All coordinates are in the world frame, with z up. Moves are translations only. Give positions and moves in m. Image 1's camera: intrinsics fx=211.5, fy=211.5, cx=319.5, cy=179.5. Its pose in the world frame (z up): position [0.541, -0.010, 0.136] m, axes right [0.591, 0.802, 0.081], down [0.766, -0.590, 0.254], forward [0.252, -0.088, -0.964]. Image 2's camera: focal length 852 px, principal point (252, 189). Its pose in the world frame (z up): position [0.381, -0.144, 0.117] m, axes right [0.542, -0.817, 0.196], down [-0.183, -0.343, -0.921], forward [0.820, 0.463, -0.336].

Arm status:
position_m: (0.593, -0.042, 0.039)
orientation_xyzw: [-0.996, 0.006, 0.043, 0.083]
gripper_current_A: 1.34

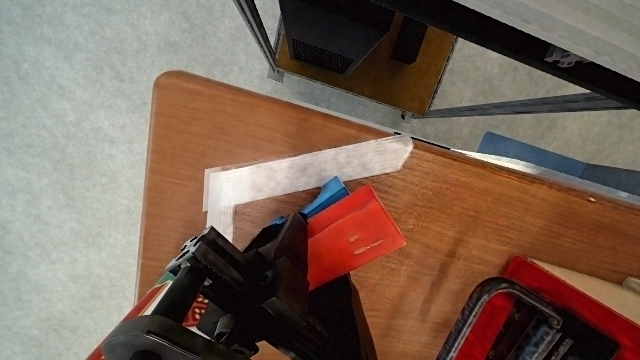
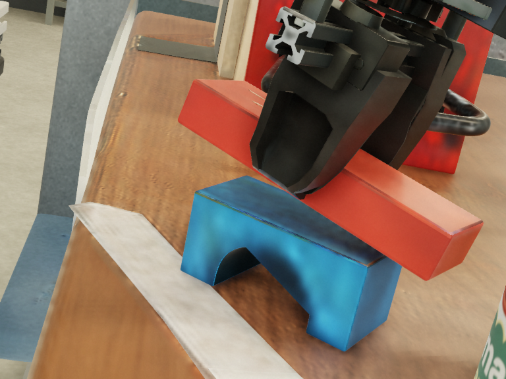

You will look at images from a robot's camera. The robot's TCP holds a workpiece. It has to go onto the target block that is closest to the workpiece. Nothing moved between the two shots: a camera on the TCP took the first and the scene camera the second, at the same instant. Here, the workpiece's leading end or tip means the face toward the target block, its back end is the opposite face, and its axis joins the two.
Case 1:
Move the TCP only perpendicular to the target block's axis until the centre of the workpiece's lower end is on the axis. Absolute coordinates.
(0.596, -0.038, 0.039)
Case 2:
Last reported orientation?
[-0.996, 0.006, 0.043, 0.083]
